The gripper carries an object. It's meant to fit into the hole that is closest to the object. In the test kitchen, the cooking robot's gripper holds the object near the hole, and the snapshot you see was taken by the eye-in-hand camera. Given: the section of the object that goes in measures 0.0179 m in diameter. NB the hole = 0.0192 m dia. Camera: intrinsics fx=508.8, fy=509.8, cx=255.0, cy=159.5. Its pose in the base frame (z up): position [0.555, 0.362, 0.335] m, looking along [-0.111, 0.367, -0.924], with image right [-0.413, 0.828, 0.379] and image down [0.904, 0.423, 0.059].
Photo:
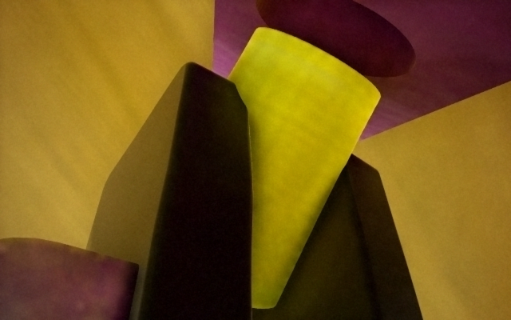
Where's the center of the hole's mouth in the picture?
(333, 35)
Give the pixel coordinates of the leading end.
(317, 63)
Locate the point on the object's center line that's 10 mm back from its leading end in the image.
(275, 141)
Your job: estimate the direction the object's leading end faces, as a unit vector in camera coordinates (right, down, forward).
[0.48, -0.87, -0.05]
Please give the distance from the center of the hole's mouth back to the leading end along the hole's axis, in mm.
3.7 mm
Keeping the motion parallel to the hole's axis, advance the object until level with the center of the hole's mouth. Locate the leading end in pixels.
(330, 35)
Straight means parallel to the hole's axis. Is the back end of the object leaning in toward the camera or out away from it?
away
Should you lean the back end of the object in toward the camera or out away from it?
toward
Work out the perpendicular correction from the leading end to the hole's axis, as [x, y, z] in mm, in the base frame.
[0.0, 0.2, 0.3]
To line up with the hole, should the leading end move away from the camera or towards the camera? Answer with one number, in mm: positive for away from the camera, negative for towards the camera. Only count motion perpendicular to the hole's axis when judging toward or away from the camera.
-0.2
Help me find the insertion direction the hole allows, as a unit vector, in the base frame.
[-1.00, 0.00, 0.00]
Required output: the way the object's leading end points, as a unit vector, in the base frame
[-0.98, 0.01, 0.17]
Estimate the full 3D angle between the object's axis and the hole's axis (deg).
10 deg
